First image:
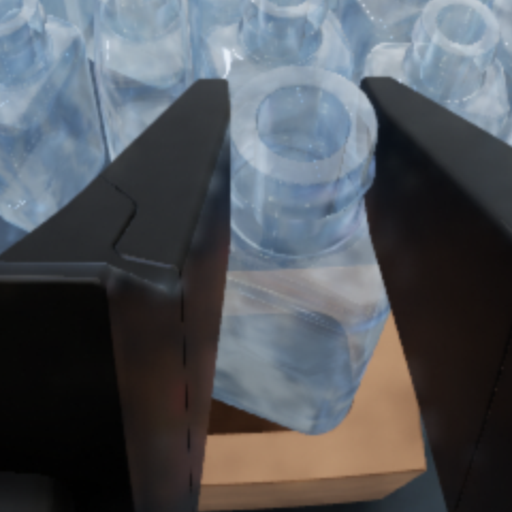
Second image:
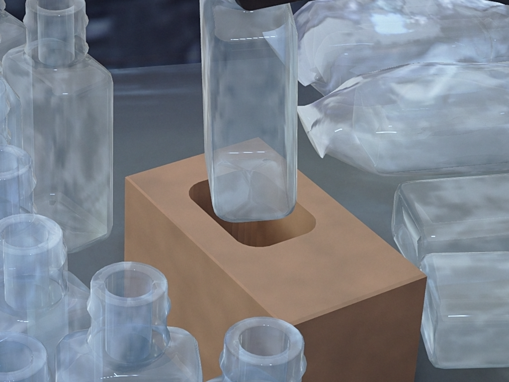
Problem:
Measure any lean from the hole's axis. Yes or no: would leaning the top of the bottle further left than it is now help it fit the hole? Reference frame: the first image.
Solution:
no
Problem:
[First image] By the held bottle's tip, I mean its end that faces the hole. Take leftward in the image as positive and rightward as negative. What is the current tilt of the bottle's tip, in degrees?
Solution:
-2°
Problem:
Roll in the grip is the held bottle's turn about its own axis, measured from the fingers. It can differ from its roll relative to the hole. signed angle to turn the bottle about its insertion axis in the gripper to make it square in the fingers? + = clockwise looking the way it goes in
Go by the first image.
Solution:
-25°
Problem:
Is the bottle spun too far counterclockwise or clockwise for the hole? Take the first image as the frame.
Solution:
Clockwise
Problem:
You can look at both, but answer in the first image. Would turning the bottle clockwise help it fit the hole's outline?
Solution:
No.
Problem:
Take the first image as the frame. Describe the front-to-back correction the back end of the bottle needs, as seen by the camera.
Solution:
Leaning toward the camera
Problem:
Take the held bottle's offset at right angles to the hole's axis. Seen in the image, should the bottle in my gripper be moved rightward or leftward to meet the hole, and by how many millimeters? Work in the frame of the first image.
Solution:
Leftward, 1.6 mm
